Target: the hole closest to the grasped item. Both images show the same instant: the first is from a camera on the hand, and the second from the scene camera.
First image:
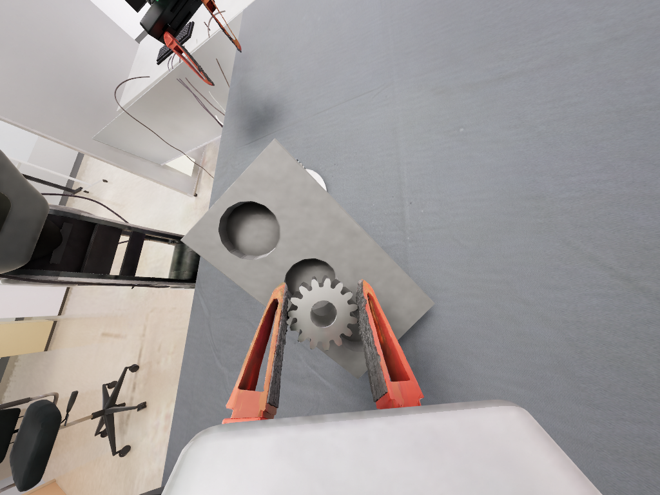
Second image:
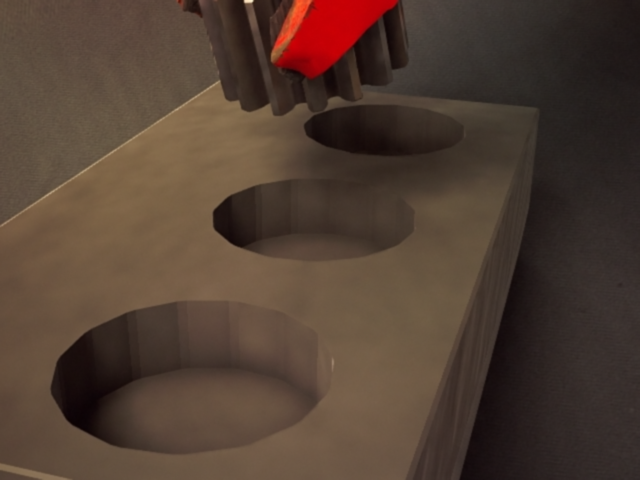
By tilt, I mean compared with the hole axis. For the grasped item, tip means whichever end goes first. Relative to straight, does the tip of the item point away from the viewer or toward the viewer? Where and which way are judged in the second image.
away

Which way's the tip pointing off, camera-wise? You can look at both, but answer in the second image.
Away from the camera.

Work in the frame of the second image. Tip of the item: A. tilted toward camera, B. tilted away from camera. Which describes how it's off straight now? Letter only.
B

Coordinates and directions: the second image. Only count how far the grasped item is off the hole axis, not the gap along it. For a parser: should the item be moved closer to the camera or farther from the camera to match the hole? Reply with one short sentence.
It should be moved closer to the camera.

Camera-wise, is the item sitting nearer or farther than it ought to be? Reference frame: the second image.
farther

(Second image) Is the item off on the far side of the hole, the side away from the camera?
Yes

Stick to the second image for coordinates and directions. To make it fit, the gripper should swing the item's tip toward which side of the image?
Left
